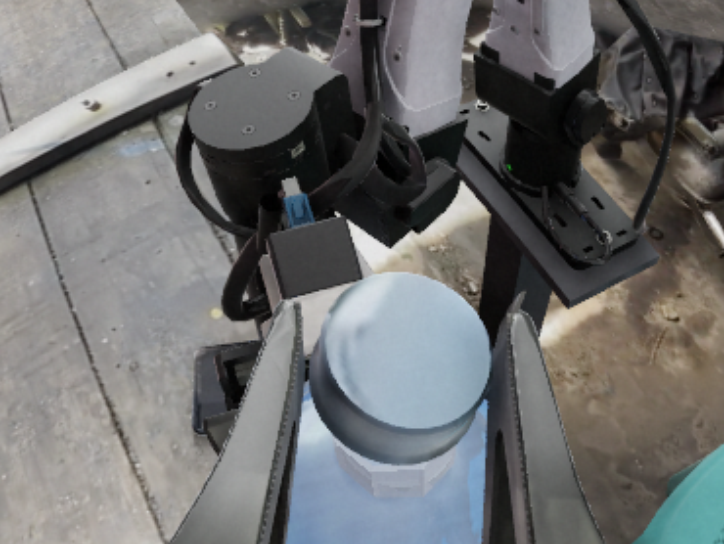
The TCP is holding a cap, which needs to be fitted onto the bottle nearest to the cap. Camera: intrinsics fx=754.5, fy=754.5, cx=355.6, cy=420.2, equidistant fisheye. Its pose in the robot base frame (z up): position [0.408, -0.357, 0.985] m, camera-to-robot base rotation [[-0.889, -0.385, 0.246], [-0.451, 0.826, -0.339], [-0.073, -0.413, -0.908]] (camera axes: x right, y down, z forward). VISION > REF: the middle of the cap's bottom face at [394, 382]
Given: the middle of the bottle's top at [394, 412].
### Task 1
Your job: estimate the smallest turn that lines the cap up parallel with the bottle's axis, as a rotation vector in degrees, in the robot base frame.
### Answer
[3, 15, 0]

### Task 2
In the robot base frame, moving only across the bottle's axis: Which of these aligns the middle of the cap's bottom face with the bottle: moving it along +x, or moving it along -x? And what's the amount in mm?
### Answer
0 mm

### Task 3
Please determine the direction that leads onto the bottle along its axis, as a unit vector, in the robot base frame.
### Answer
[0.00, 0.00, -1.00]

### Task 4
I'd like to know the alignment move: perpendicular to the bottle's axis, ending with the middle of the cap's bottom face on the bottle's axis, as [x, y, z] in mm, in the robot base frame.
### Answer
[0.3, 0.2, 0.0]

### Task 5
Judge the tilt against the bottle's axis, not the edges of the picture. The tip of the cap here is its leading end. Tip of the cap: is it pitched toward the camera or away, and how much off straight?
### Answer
Away, 10°

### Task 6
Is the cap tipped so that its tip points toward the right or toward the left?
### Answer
Its tip points toward the left.

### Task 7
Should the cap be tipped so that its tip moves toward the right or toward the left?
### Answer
Its tip should move toward the right.
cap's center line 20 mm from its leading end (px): [415, 347]
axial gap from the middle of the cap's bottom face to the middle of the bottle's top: 13 mm
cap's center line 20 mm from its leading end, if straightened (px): [391, 329]
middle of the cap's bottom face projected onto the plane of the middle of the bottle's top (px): [396, 411]
